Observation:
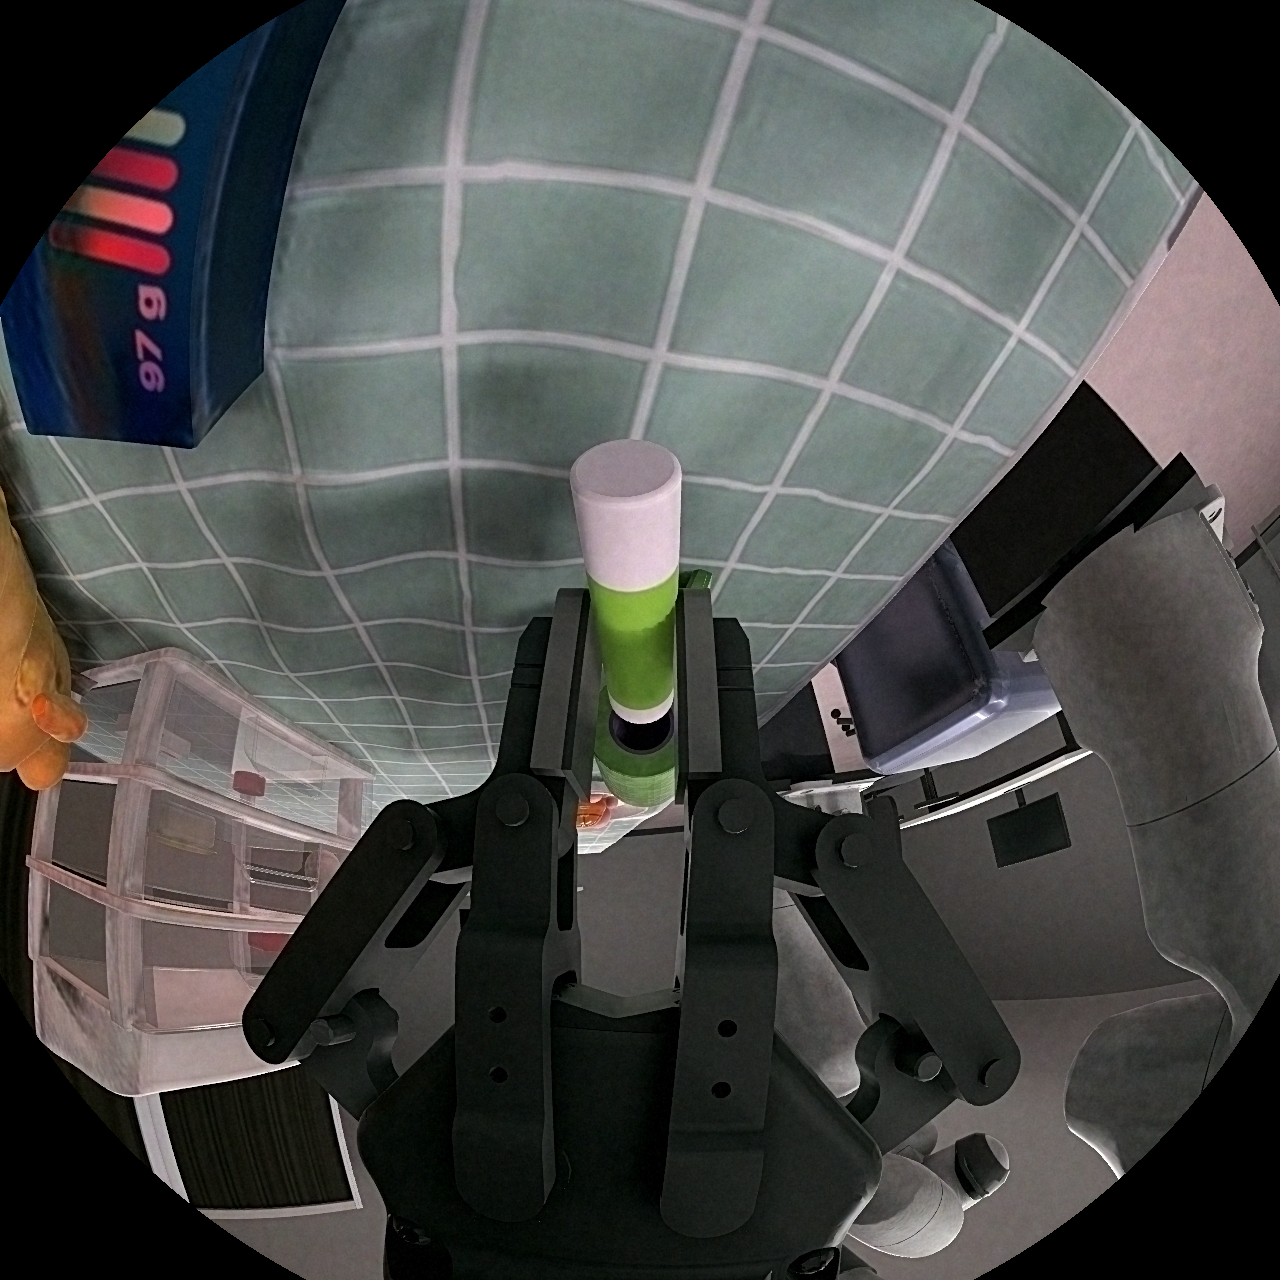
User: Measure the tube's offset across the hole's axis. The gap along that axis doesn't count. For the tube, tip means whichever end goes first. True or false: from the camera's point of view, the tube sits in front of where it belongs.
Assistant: True

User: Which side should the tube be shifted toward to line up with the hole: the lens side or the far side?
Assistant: the far side

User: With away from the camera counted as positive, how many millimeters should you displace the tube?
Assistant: 2.0 mm

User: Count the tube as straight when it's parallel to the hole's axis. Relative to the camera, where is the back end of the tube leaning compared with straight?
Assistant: Away from the camera

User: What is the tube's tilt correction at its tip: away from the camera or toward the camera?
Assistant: The tip needs 5° away from the camera.

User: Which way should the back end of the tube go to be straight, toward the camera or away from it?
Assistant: Toward the camera, by 5°.
